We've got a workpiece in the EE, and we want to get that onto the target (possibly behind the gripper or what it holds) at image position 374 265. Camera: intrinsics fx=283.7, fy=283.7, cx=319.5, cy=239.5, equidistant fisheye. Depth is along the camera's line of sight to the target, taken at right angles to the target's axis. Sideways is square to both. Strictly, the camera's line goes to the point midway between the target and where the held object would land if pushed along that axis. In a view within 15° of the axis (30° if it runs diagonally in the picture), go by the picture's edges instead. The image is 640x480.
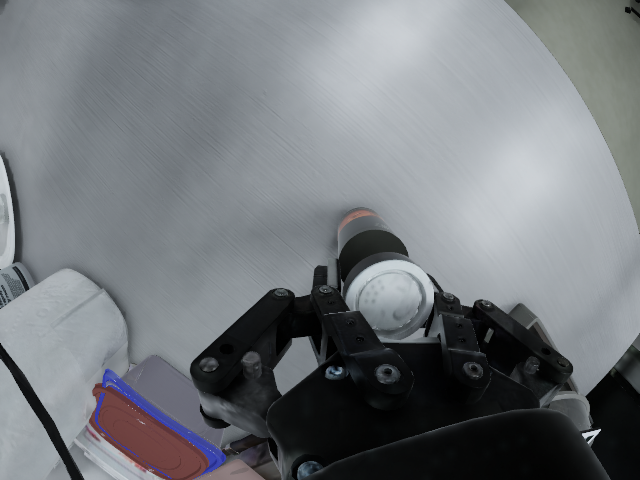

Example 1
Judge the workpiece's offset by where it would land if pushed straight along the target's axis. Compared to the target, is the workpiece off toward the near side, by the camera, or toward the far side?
Toward the far side, 5 mm.
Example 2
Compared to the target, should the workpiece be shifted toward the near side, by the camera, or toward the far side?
Toward the near side, 5 mm.
